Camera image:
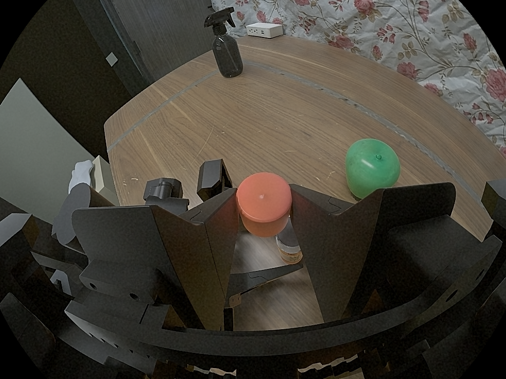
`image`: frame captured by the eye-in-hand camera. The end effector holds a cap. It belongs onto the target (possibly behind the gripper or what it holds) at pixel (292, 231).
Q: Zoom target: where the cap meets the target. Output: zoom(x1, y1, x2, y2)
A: zoom(200, 160, 330, 290)
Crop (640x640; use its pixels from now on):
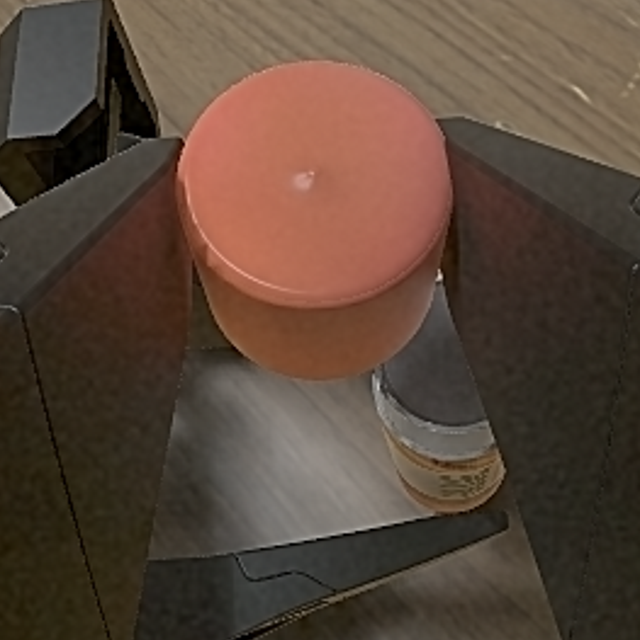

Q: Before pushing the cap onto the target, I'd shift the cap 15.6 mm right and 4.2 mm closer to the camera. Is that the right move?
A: Not yet. Swing the cap's back end 6° left, pivoting on its lower end. Then make that move, and push it straight on.
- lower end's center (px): [320, 269]
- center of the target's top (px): [455, 350]
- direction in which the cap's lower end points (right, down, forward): [0.08, 0.49, 0.87]
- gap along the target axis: 30.3 mm
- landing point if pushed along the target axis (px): [346, 342]
